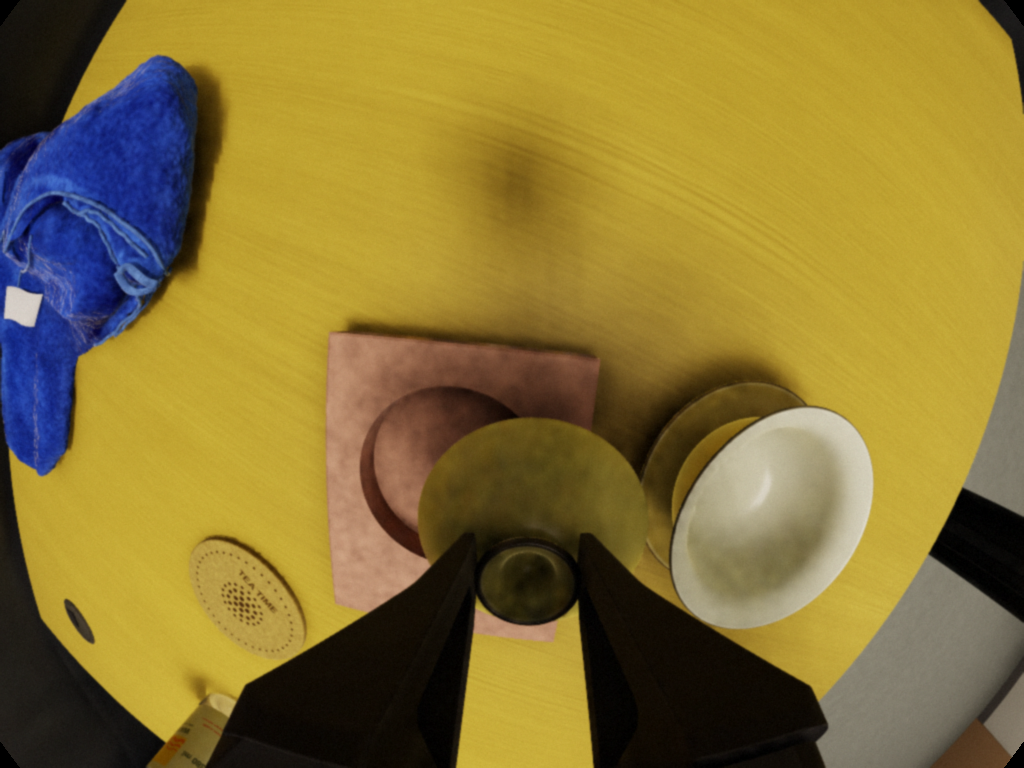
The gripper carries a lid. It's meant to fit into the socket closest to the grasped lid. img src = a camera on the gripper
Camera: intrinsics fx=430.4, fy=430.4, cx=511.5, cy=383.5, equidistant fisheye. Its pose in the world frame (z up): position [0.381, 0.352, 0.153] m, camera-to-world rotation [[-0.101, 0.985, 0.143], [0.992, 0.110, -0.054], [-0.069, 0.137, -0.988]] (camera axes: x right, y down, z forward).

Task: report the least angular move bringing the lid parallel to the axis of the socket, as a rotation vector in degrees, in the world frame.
[-1, 0, 0]

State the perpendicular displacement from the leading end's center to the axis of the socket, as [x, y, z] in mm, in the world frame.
[1.1, -34.7, 0.0]

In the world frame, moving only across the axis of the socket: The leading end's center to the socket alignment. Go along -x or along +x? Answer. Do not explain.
+x

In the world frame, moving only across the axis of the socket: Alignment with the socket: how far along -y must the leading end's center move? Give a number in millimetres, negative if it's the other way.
34.7

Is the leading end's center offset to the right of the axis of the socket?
Yes

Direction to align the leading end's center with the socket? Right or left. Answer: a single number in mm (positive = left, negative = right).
33.8

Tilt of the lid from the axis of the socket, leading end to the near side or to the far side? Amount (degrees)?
0°

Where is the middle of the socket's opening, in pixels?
(449, 482)

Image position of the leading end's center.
(532, 530)

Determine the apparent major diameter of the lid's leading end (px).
229

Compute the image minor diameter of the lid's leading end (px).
202

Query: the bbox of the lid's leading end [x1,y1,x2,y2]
[419, 416, 647, 620]

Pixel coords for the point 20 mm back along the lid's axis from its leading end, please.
(529, 561)

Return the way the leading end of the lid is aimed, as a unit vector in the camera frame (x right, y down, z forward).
[0.08, -0.13, 0.99]

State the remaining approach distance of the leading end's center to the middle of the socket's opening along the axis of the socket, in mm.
35.0 mm

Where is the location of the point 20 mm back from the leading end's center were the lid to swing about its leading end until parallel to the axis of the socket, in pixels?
(530, 561)

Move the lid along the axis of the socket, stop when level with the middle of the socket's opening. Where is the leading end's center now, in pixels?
(534, 490)

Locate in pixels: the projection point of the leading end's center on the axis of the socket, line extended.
(428, 519)
